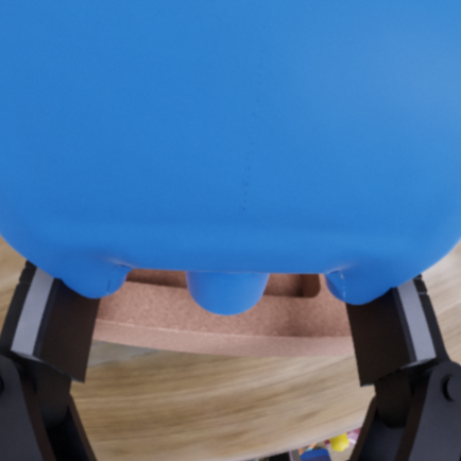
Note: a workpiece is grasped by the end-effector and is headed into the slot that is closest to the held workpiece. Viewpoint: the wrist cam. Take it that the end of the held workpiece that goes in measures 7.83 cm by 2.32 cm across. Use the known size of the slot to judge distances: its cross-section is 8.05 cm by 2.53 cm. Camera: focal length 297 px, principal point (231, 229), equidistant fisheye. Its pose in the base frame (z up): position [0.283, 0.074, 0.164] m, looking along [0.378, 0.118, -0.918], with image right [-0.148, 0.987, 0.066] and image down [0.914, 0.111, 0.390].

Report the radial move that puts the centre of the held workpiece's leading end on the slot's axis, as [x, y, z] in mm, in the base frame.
[-11.9, 1.9, -22.7]
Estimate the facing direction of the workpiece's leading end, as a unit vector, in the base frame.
[0.88, 0.09, -0.46]
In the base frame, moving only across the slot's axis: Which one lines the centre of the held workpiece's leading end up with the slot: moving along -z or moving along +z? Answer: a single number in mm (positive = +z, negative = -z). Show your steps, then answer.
Move right ≈ -3.0 mm, along [0.09, 0.98, 0.17]
Move to the far side ≈ 25.5 mm, along [-0.46, 0.19, -0.87]
z: -3.0 × 0.17 + 25.5 × -0.87 = -22.7 mm
Answer: -22.7
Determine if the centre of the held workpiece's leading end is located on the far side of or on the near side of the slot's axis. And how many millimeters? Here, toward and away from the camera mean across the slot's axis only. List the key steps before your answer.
Leading end at (225, 280), slot at (220, 262)
Gap along the axis ≈ 31.0 mm
Pushed straight in, it lands at (212, 325)
Its miss has a component of 62.6 px to the near side
Scale that way ≈ 2.45 px/mm
Offset = 62.6 / 2.45 = 25.6 mm
Answer: 25.6 mm to the near side
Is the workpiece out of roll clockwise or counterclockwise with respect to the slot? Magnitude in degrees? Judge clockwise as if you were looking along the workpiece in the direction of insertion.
1 degree counterclockwise
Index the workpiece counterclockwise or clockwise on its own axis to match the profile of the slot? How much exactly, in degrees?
1 degree clockwise
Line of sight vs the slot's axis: 34 degrees
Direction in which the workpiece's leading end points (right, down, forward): [-0.07, 0.64, 0.77]
